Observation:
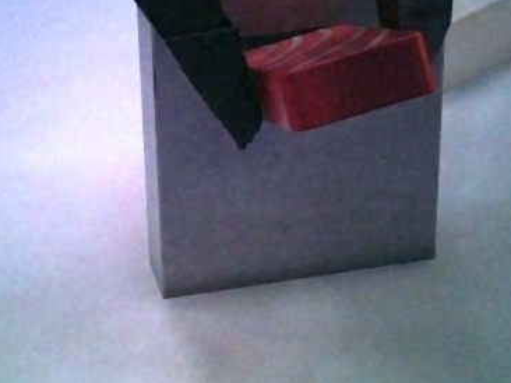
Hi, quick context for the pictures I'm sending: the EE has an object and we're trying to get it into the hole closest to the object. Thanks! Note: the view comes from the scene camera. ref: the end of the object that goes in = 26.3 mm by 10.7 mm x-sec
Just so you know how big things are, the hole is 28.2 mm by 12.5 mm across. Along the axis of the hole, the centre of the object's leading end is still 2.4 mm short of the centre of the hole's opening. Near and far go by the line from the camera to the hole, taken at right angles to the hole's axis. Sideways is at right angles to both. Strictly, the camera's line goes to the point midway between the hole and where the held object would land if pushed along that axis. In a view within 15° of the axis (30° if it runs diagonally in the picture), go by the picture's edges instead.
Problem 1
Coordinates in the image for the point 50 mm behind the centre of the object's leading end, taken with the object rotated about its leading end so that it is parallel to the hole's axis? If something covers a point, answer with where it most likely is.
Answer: [354, 182]
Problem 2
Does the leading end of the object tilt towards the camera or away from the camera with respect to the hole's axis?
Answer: Away
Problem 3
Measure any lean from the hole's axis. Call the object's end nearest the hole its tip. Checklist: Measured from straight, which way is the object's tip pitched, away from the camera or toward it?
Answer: The tip is pitched 24° away from the camera.
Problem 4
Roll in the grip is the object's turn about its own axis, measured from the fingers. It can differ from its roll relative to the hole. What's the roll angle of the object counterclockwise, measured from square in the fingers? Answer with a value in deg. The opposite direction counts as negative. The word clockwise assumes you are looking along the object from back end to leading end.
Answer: -1
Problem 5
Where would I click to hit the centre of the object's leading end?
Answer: [284, 66]
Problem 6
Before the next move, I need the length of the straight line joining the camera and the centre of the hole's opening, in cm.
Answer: 38.8 cm
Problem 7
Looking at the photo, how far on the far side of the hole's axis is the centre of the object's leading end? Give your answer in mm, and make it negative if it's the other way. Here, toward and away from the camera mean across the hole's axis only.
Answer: 0.5
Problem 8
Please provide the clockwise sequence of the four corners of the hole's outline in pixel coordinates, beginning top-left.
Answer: [215, 40], [345, 23], [344, 76], [217, 93]
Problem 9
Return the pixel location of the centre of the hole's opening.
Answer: [281, 58]
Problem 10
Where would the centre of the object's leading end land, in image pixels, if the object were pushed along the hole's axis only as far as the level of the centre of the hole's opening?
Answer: [281, 61]
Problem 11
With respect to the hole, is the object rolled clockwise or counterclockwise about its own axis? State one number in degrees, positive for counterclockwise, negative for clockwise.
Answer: 10
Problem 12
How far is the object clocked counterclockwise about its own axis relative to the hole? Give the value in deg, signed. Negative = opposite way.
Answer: 10
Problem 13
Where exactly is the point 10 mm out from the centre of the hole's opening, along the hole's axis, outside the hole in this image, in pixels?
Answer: [293, 79]
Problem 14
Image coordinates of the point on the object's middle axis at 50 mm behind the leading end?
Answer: [330, 76]
